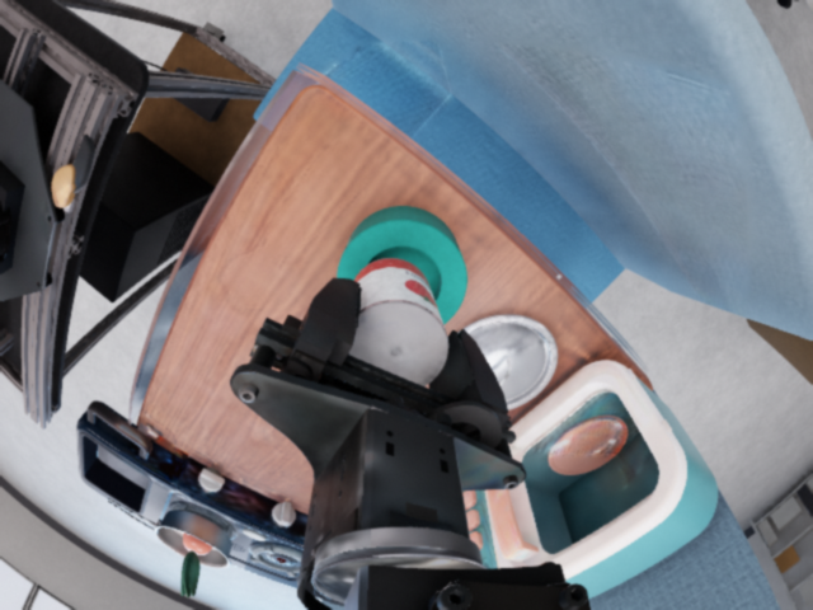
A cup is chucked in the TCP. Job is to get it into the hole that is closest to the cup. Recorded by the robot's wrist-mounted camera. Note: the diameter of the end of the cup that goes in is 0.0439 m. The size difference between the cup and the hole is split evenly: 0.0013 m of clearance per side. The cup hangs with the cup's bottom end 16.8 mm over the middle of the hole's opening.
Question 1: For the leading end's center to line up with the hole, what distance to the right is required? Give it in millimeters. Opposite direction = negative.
+6
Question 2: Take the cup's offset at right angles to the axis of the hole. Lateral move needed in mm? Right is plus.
6 mm
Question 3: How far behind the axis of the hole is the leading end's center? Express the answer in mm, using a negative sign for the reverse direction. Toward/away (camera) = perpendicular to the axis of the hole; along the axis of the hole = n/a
0
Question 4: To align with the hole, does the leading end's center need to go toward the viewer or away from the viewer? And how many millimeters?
0 mm
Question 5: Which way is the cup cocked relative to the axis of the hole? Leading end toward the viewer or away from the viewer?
away
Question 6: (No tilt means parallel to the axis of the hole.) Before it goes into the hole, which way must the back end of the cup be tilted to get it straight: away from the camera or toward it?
The back end must be tilted 4° away from the camera.
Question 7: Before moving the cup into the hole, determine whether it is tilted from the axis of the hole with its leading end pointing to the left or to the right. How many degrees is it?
4 degrees left
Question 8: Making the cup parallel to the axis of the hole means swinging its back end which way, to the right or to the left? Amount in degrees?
4 degrees left
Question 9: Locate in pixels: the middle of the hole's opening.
(402, 283)
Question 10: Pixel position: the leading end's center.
(390, 295)
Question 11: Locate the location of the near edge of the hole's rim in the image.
(404, 246)
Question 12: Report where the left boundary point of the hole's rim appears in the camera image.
(362, 281)
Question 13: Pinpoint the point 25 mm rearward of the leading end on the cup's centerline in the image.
(391, 315)
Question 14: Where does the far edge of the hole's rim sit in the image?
(399, 318)
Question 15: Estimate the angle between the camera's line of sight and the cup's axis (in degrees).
22
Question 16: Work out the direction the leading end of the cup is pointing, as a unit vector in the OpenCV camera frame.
[-0.07, -0.40, 0.91]
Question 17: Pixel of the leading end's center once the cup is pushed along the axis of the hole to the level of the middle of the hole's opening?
(391, 282)
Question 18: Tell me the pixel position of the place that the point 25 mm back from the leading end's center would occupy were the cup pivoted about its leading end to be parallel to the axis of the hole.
(388, 318)
